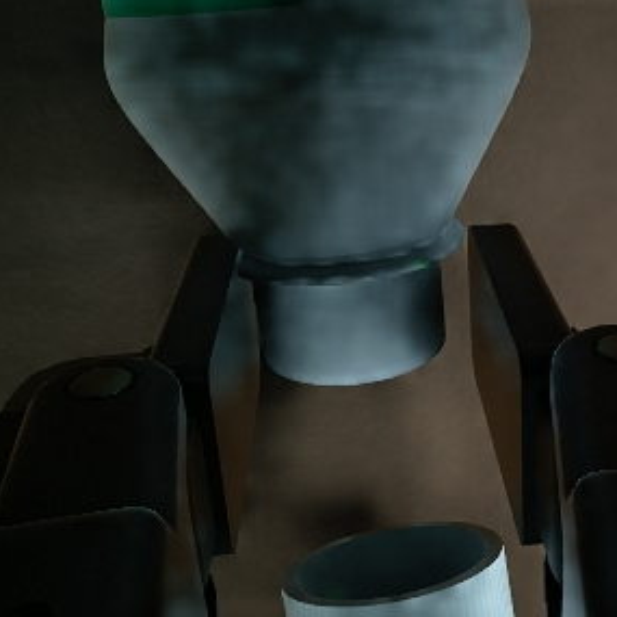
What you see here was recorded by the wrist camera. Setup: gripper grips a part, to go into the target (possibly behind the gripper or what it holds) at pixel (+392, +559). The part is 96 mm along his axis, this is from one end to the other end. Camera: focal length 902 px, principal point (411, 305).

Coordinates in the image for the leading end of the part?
(356, 347)

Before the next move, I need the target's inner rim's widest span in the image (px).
196 px

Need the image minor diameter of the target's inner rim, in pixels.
65 px

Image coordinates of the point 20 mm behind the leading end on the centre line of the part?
(338, 199)

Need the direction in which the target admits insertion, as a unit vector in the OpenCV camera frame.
[0.17, 0.98, 0.06]

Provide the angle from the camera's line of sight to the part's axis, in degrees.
67°

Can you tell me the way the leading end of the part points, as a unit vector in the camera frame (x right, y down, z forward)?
[0.09, 0.93, 0.36]

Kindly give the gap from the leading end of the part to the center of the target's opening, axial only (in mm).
28.7 mm

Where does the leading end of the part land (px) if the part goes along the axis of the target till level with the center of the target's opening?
(392, 559)

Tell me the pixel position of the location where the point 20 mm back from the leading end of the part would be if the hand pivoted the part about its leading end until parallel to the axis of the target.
(329, 196)

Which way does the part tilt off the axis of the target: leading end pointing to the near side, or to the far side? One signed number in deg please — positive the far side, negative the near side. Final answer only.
18

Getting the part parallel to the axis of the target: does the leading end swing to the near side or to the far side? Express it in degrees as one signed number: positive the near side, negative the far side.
18

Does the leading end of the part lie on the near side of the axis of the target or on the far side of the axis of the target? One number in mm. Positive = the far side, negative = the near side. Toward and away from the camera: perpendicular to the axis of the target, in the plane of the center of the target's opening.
0.1

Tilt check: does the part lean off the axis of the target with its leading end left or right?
Left

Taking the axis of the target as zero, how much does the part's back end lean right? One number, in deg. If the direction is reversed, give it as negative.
3

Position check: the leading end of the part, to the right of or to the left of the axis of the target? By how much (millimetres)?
Right, 0.1 mm
